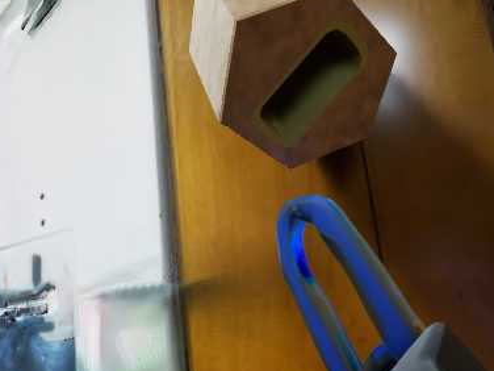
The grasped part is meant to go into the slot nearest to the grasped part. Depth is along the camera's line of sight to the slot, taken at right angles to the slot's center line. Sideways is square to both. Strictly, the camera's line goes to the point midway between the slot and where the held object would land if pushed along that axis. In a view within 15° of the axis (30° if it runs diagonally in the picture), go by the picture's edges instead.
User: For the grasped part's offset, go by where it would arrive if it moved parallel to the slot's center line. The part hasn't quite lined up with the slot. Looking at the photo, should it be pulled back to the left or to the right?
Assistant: It should be pulled back to the right.
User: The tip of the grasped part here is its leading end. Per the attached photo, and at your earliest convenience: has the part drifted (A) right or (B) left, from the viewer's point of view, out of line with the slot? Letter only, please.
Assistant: B
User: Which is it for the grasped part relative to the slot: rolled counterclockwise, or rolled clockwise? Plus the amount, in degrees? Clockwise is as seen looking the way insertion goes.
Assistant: 0.9° counterclockwise
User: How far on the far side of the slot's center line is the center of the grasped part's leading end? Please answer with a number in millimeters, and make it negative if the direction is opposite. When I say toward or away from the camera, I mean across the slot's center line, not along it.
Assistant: 18.6
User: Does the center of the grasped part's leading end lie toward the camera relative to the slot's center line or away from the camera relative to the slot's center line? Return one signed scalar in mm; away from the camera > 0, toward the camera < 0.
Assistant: 18.6
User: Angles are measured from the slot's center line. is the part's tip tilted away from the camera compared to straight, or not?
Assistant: no
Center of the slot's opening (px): x=312, y=87
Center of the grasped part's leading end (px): x=292, y=204
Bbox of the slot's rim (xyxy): [261, 29, 359, 139]
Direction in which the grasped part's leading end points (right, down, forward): [-0.49, -0.76, 0.43]
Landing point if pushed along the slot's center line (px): x=281, y=182
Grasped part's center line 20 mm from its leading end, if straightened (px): x=320, y=257
